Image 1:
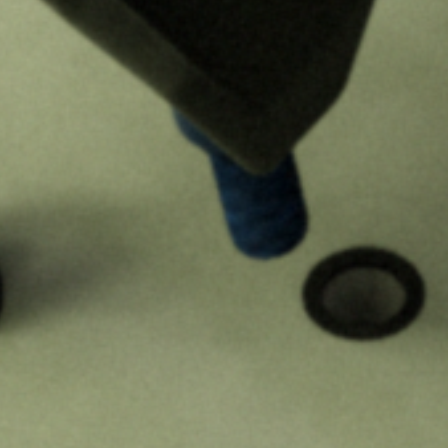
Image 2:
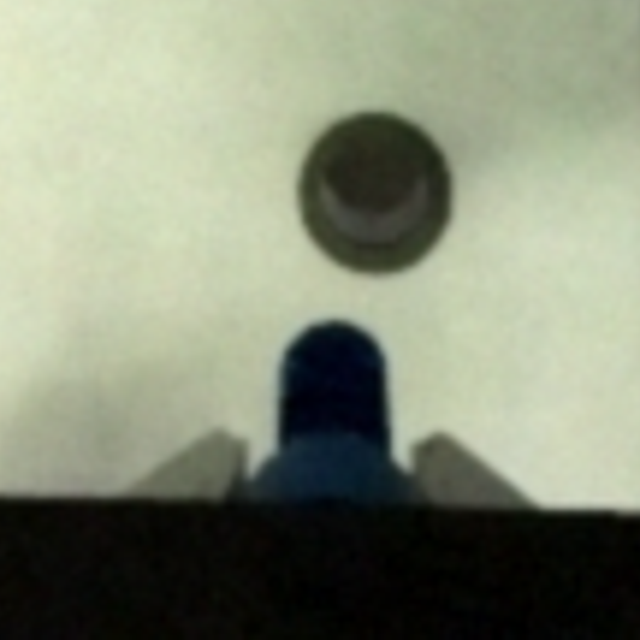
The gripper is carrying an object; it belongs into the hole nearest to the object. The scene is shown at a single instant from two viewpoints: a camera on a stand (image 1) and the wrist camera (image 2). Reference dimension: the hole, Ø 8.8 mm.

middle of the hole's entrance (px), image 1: [363, 293]
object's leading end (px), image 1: [269, 227]
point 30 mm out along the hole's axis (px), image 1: [359, 96]
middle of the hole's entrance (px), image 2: [375, 193]
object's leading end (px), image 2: [333, 370]
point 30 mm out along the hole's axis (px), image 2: [385, 317]
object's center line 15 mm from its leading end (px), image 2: [330, 481]
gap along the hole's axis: 13.9 mm
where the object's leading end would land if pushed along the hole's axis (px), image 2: [333, 309]
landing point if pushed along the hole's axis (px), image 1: [274, 315]
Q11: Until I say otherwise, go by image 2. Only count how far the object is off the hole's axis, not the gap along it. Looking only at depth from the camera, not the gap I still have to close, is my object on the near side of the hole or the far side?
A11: It's on the far side.
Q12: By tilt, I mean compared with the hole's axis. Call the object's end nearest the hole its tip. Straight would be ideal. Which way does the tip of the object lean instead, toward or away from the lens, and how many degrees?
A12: Toward the lens, 8.0°
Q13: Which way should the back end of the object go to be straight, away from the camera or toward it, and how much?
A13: Toward the camera, 8.0 degrees.
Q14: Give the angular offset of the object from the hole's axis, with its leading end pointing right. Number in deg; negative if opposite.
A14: 1.5
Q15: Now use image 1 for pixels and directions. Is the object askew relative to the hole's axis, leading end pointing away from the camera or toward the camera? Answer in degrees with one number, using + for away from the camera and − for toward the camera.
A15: 3.8
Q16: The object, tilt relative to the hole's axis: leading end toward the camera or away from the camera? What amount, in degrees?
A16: away, 3.8°
